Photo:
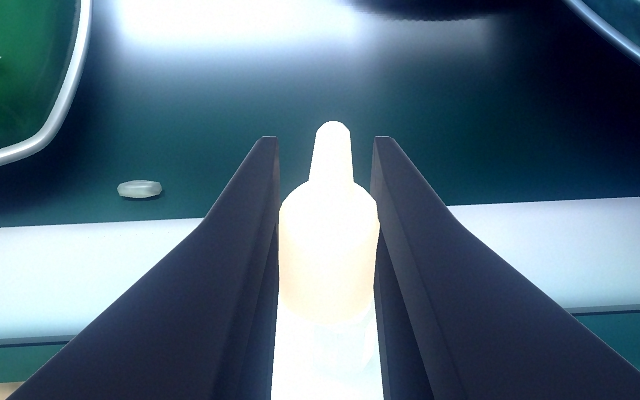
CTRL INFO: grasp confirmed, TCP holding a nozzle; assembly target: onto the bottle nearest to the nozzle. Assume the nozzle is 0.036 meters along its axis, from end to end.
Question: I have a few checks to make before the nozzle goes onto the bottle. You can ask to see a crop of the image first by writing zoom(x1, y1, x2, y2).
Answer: zoom(210, 100, 510, 400)
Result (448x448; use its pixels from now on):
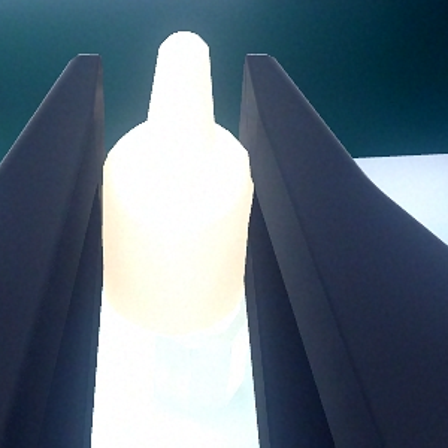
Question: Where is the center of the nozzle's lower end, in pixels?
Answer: (174, 277)
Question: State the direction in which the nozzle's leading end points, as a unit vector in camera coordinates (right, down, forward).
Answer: [0.00, 0.71, 0.70]
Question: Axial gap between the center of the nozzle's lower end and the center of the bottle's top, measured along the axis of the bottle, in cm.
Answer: 0.6 cm
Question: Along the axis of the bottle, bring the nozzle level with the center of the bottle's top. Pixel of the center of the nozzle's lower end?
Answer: (173, 303)
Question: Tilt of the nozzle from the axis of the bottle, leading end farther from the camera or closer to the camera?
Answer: closer
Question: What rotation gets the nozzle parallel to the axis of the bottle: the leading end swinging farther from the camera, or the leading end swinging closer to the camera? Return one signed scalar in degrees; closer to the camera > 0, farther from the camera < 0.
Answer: -5
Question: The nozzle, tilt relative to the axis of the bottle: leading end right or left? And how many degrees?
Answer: 1° right
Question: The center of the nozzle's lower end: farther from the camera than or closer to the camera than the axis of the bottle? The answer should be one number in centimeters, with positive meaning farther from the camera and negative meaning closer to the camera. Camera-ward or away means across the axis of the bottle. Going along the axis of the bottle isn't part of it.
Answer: 0.0
